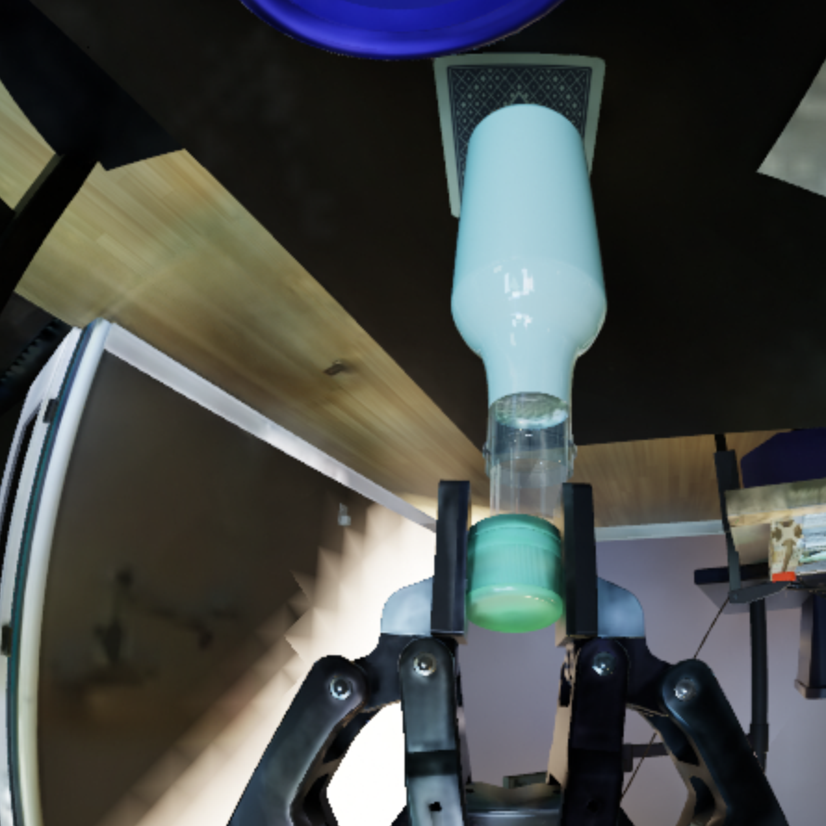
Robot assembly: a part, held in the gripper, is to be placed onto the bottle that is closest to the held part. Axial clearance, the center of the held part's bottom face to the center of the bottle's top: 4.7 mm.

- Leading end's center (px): [513, 541]
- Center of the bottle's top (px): [529, 522]
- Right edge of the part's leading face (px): [563, 542]
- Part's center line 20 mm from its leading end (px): [512, 613]
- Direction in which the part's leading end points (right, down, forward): [0.03, -0.81, 0.58]
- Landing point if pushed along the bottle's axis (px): [514, 524]
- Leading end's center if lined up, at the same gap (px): [529, 540]
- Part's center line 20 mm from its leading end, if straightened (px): [512, 620]
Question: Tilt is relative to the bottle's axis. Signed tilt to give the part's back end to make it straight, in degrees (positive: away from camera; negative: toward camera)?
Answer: +19.8°
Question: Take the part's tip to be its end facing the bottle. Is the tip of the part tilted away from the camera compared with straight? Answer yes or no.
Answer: yes
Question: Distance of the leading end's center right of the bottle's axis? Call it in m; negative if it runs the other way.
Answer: -0.0039
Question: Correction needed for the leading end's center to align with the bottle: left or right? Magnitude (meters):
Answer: Right, 0.0039 m
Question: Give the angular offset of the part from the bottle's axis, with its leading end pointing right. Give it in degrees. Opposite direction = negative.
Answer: -0.5
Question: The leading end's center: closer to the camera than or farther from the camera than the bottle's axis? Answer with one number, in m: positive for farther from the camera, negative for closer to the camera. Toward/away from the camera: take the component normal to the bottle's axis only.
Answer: 0.0019
